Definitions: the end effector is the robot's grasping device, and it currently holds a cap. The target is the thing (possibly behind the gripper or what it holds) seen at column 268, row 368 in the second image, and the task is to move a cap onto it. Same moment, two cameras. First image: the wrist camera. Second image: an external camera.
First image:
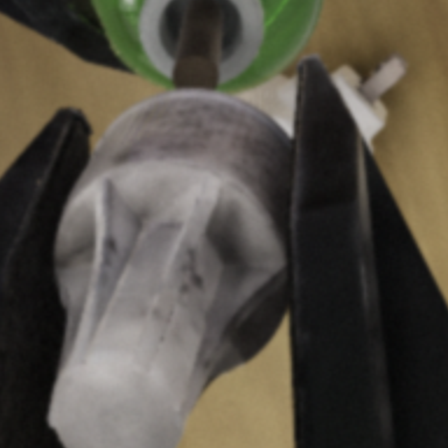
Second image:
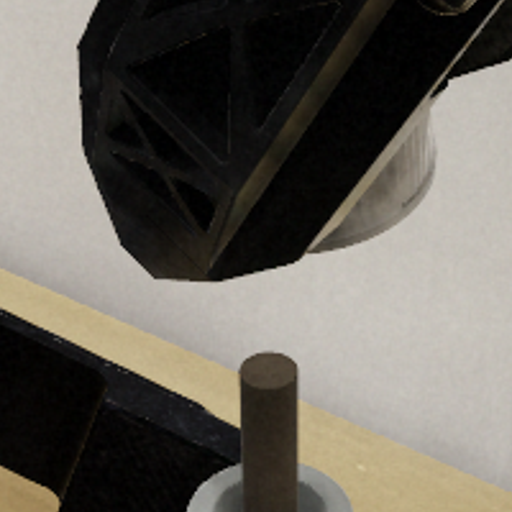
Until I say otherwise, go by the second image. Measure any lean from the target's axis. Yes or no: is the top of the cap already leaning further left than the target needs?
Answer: yes
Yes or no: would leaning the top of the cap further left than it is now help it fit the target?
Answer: no
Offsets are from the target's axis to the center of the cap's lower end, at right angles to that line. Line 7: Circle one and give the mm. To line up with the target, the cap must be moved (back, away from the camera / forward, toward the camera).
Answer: Back, away from the camera, 3 mm
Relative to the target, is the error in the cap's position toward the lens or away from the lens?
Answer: Toward the lens
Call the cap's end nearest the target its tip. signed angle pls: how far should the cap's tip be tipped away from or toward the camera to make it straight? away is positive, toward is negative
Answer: -6.6°
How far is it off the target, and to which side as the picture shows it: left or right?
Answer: 4 mm to the right
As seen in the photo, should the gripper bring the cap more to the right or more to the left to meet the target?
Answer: It should bring it more to the left.
